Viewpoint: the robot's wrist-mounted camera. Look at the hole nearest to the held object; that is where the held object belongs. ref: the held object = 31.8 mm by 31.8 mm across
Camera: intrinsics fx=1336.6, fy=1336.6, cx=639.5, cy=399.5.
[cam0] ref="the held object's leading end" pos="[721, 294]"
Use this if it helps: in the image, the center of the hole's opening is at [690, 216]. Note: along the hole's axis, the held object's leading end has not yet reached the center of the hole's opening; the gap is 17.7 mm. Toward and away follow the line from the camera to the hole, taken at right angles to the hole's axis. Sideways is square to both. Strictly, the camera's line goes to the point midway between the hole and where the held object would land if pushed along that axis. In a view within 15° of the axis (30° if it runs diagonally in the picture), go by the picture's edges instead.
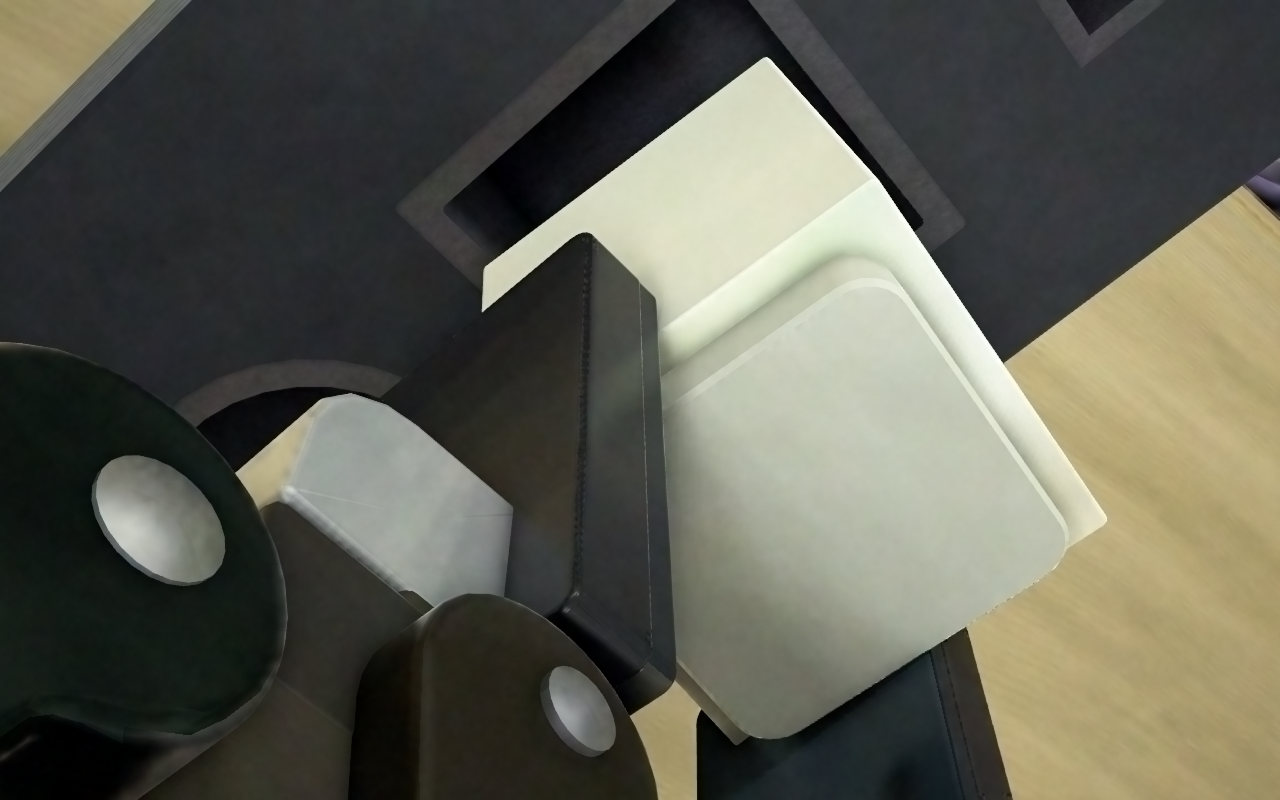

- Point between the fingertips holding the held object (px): [685, 520]
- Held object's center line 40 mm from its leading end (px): [808, 507]
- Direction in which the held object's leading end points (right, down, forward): [-0.09, -0.43, 0.90]
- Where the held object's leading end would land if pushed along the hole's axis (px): [690, 220]
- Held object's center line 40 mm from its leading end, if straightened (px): [830, 551]
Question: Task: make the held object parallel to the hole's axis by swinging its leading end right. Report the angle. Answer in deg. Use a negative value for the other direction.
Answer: 0
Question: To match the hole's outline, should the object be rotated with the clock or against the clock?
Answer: against
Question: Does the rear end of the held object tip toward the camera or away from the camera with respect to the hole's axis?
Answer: Toward
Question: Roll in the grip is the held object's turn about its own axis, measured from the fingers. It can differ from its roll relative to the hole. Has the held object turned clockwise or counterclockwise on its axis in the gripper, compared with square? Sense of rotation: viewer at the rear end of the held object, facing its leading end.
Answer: Clockwise
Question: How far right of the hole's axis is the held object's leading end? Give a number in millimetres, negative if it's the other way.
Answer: -0.2
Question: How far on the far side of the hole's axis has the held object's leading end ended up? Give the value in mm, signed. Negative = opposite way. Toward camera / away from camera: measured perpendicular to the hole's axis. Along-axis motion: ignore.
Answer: 0.5
